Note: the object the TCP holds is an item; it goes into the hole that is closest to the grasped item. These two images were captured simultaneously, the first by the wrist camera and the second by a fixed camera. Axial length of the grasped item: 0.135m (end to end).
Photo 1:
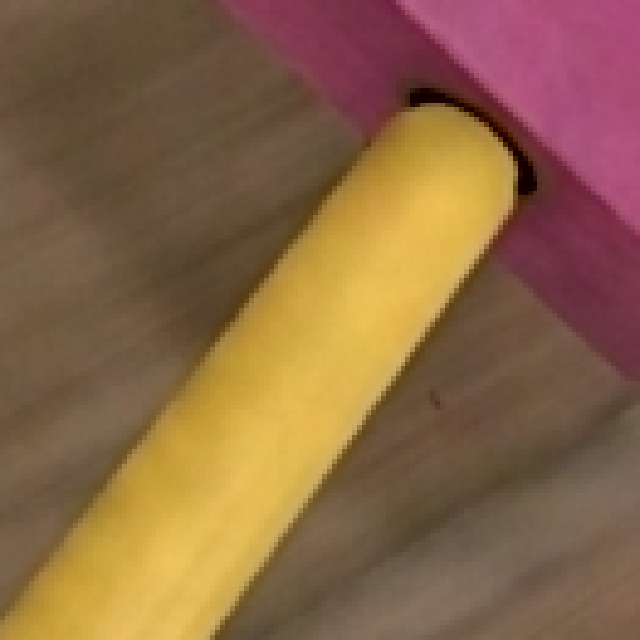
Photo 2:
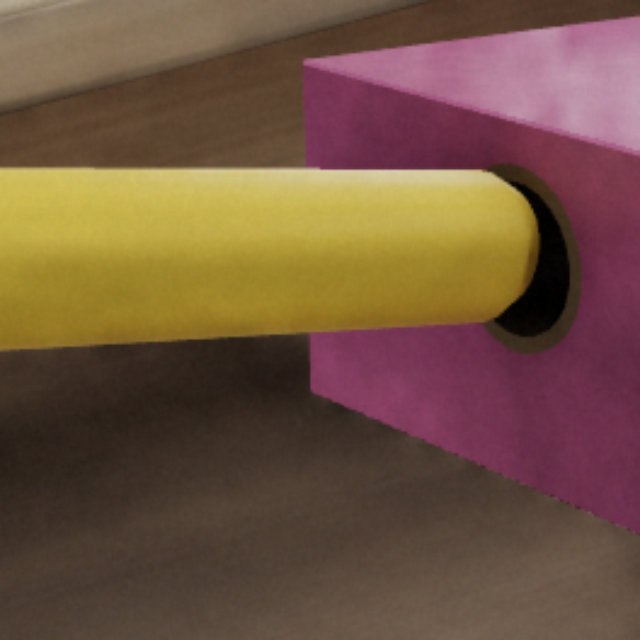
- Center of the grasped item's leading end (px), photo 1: [465, 144]
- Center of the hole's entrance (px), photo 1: [472, 142]
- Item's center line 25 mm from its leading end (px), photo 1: [321, 343]
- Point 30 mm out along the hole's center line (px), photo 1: [286, 384]
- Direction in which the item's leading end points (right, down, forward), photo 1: [0.55, -0.65, 0.53]
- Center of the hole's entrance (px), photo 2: [516, 260]
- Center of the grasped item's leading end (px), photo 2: [501, 244]
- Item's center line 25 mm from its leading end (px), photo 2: [286, 250]
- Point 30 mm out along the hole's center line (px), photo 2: [259, 314]
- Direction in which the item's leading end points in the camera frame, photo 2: [0.74, -0.11, 0.66]
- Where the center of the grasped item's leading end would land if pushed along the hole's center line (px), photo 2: [511, 242]
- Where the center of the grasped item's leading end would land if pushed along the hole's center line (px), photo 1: [472, 134]
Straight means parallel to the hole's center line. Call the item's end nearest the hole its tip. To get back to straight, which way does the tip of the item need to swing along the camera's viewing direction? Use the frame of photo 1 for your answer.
Toward the camera
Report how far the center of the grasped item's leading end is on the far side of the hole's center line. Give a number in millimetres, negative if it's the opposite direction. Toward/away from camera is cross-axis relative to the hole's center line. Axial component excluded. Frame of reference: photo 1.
-1.8
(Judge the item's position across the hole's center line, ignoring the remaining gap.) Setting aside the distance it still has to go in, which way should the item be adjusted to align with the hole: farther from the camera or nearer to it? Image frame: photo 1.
Farther
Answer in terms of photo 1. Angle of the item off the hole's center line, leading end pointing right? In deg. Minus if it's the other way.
-1.4
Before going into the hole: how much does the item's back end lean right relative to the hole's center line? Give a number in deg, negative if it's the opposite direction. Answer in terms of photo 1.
1.4
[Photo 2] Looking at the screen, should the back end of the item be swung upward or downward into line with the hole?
downward
